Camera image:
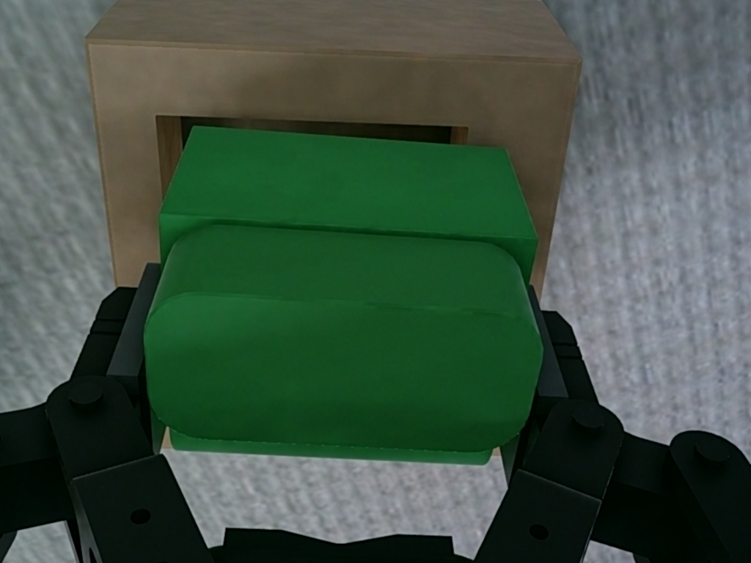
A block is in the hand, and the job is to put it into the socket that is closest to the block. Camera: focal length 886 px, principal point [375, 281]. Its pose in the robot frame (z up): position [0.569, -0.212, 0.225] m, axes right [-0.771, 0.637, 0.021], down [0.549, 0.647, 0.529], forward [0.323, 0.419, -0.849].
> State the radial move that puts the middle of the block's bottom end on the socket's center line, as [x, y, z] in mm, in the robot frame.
[7.8, -1.7, 0.0]
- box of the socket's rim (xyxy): [155, 114, 468, 373]
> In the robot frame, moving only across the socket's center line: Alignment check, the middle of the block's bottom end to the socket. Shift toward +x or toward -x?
+x
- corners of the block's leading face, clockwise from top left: [192, 125], [506, 148], [463, 389], [198, 375]
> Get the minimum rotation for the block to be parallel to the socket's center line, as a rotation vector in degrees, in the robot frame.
[0, 0, 0]
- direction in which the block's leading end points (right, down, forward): [-0.02, -0.54, 0.84]
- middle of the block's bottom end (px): [341, 270]
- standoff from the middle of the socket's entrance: 13 mm
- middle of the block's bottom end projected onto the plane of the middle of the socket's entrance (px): [341, 241]
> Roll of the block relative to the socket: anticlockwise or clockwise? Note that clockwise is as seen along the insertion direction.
clockwise
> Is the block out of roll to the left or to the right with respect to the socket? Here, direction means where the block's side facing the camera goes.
right
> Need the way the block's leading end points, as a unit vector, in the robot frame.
[-0.01, -0.01, -1.00]
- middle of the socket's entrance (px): [311, 255]
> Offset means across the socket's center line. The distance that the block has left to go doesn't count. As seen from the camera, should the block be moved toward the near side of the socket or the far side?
far
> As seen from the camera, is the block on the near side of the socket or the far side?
near
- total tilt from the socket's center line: 0.6°
